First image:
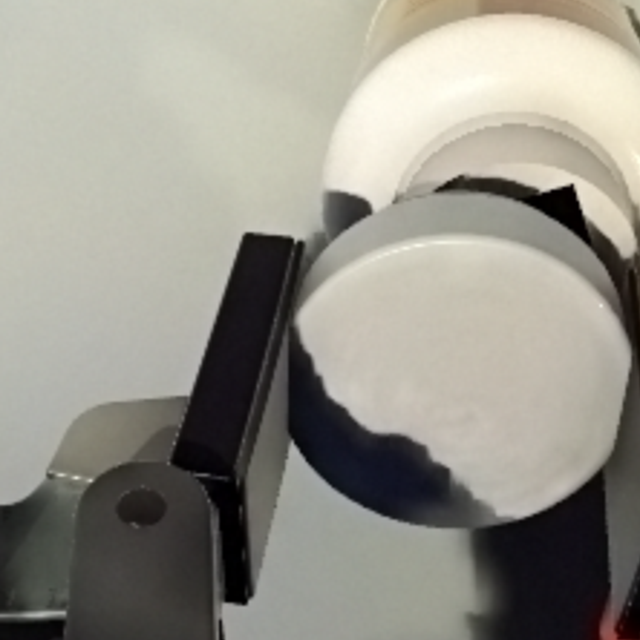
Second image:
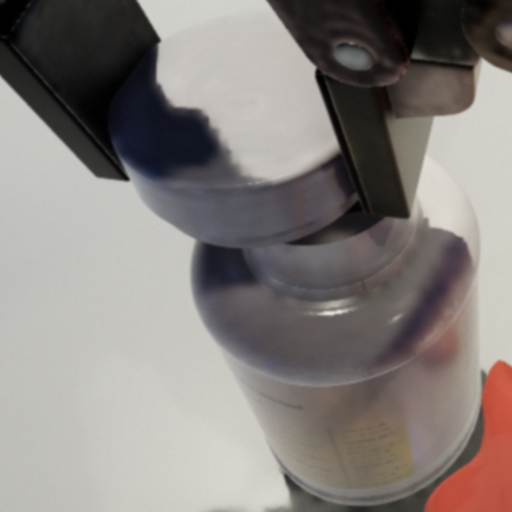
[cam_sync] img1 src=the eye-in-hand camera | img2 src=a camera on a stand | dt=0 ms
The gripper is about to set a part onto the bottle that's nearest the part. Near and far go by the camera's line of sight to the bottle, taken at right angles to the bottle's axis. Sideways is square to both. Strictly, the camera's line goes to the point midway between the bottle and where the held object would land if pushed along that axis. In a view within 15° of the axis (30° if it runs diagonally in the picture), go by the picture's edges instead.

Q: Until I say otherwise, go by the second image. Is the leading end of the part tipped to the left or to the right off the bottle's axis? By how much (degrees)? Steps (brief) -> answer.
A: Leading end at (267, 158)
10 mm back along its center line: (255, 115)
If it were straight, that would be at (254, 115)
The difference has a component of 1.1 px to the right
At about 6.72 px/mm, that's 1.1 / 6.72 = 0.2 mm
Its rear end leans asin(0.2 / 10) = 1° that way, so its leading end points to the left
Answer: Left, 1°
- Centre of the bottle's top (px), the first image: (515, 279)
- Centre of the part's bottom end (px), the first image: (457, 325)
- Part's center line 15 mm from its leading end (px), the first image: (456, 395)
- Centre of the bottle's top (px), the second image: (320, 170)
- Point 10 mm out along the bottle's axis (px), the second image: (310, 130)
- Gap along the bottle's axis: 6.1 mm
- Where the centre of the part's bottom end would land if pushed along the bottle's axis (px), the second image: (275, 181)
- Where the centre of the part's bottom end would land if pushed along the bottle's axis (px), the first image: (458, 300)
